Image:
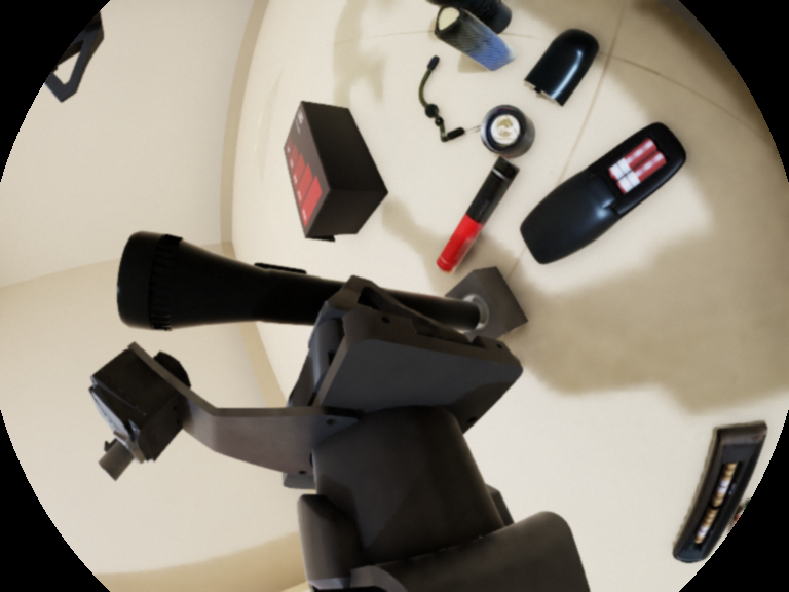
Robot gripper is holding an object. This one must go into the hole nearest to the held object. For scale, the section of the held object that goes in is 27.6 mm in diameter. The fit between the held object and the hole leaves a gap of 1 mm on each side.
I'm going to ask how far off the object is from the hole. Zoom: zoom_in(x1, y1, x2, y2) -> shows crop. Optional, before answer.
zoom_in(390, 260, 520, 390)
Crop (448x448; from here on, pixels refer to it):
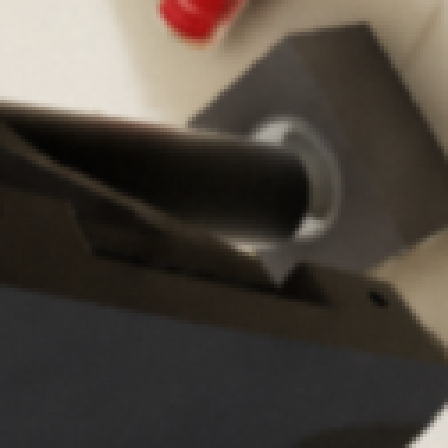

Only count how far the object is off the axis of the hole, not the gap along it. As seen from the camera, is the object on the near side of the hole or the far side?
far

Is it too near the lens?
No

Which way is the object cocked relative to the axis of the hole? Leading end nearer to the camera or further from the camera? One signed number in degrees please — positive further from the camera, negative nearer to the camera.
6

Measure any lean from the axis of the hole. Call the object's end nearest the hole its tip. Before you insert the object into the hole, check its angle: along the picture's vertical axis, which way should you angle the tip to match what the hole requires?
Up

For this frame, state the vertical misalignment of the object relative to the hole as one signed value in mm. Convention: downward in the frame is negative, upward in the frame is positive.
-2.2 mm

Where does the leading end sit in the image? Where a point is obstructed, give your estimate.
(267, 195)

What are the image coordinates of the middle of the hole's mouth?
(288, 179)

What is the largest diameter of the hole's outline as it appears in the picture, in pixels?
115

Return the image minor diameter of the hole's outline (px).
89

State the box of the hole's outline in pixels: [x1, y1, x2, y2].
[243, 122, 335, 235]

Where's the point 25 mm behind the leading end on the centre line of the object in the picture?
(206, 189)

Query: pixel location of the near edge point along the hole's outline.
(331, 164)

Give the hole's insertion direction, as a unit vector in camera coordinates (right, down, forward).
[0.79, -0.16, 0.60]

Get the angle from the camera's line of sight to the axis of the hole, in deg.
39

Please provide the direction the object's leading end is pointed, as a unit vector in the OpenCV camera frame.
[0.78, 0.11, 0.62]

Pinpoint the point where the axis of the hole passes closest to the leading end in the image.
(279, 182)

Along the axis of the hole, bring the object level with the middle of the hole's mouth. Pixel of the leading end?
(276, 192)
